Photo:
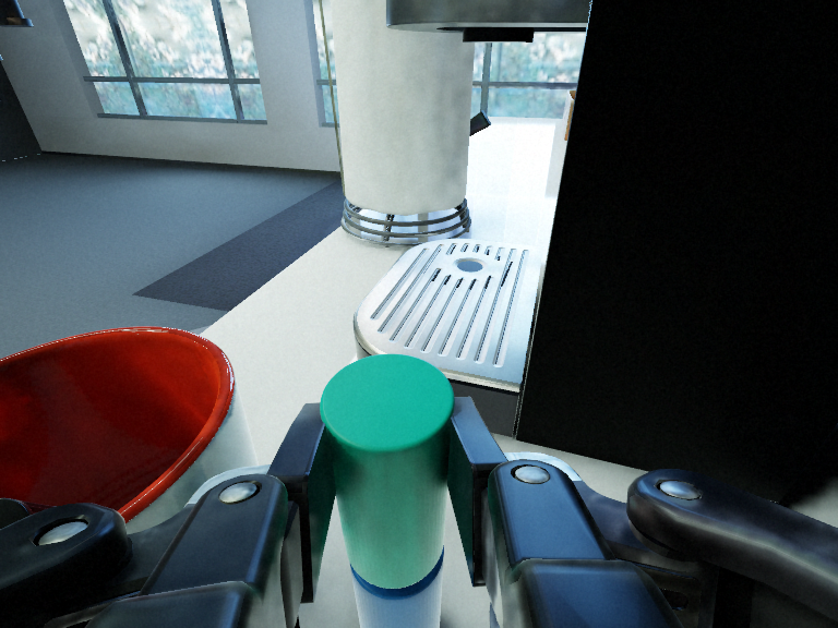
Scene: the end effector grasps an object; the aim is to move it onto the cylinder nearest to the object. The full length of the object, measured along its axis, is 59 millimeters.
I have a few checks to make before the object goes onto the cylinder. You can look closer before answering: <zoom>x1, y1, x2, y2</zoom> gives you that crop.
<zoom>250, 208, 670, 628</zoom>
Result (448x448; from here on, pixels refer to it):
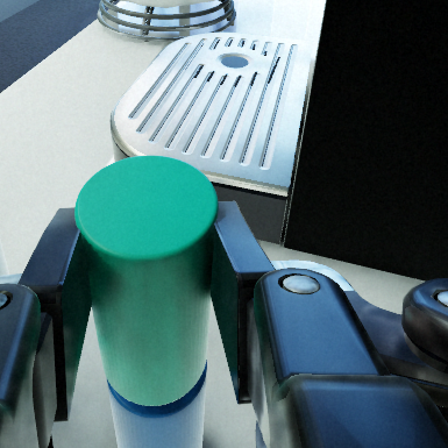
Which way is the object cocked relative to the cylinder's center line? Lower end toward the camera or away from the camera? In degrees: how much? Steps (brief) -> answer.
Lower end at [154, 349]
50 mm back along its center line: [148, 228]
If it were straight, that would be at [146, 221]
The difference has a component of 7.2 px toward the camera
At about 3.4 px/mm, that's 7.2 / 3.4 = 2.1 mm
Its rear end leans asin(2.1 / 50) = 2° that way, so its lower end points away from the camera
=> Away, 2°
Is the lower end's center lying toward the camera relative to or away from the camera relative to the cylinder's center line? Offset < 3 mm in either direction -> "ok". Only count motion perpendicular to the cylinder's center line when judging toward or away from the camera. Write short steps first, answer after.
Lower end at [154, 349], cylinder at [156, 359]
Gap along the axis ≈ 6.9 mm
Pushed straight on, it lands at [155, 362]
Its miss has a component of 2.7 px toward the camera
Scale that way ≈ 3.47 px/mm
Offset = 2.7 / 3.47 = 0.8 mm
=> ok
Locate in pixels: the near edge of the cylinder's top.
[159, 416]
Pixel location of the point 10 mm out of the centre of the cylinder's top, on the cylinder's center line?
[155, 340]
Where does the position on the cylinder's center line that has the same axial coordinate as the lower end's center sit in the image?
[155, 346]
